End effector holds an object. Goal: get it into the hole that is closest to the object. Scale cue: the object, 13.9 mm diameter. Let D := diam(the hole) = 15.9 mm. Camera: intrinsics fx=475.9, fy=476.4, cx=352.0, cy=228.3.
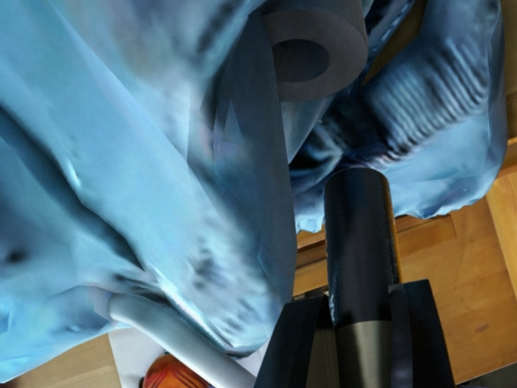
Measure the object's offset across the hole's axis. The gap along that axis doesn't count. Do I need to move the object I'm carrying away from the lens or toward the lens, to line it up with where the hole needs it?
I need to move it away from the lens.

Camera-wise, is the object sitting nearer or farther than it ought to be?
nearer

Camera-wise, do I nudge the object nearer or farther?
farther

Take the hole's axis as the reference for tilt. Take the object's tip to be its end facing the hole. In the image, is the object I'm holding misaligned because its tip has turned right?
Yes

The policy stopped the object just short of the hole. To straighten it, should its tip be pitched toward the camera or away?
Its tip should be pitched toward the camera.

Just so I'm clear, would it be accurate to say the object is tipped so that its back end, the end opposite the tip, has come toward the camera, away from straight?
Yes

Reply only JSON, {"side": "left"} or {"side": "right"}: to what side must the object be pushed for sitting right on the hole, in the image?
{"side": "left"}

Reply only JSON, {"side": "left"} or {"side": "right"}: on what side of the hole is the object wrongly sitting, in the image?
{"side": "right"}

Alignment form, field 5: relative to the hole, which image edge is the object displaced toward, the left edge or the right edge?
Right edge
